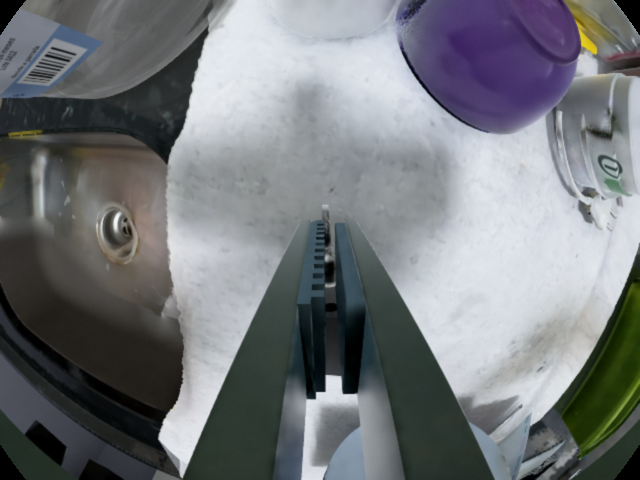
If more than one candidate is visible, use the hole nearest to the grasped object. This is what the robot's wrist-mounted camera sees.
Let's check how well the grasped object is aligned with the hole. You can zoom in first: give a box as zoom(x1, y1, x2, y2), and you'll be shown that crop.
zoom(260, 170, 440, 350)
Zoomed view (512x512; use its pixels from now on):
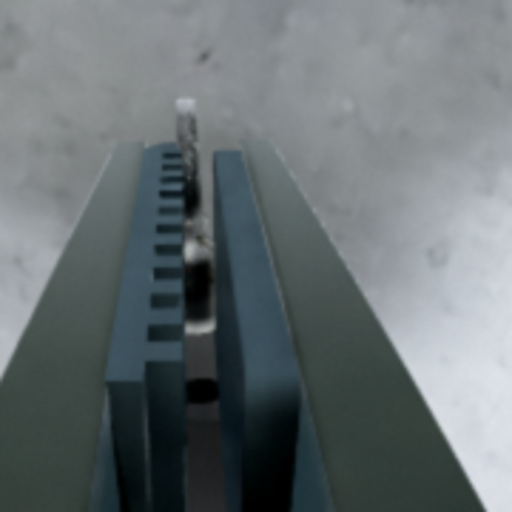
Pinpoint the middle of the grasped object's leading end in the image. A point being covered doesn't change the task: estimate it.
(196, 328)
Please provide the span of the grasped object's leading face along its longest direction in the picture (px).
48 px
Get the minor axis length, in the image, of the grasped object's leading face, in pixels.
22 px
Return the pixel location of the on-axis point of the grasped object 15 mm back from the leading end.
(190, 206)
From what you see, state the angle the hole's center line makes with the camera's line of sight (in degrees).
60.1°
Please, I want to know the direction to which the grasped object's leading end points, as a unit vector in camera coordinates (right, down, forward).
[0.05, 0.95, 0.30]
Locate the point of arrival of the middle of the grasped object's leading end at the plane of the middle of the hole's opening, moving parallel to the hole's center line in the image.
(199, 398)
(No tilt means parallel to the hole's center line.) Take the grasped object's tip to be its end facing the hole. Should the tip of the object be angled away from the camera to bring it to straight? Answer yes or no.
no
